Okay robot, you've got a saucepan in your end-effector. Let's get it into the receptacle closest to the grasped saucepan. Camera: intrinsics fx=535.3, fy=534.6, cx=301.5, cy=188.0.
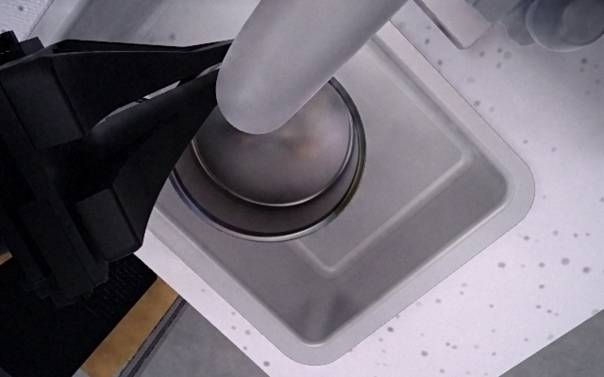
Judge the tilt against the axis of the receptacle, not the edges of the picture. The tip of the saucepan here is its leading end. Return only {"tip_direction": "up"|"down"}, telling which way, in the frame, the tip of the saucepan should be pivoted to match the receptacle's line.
{"tip_direction": "down"}
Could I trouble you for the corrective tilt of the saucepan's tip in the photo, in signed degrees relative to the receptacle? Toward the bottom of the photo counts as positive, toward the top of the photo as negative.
+6°
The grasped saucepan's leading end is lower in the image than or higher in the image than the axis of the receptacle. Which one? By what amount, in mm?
Higher, 6 mm
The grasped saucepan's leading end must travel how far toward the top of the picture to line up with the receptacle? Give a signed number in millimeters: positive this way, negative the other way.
-6
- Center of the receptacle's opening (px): [261, 135]
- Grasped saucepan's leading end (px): [270, 132]
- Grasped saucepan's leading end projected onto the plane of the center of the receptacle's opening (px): [277, 125]
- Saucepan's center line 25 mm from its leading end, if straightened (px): [259, 144]
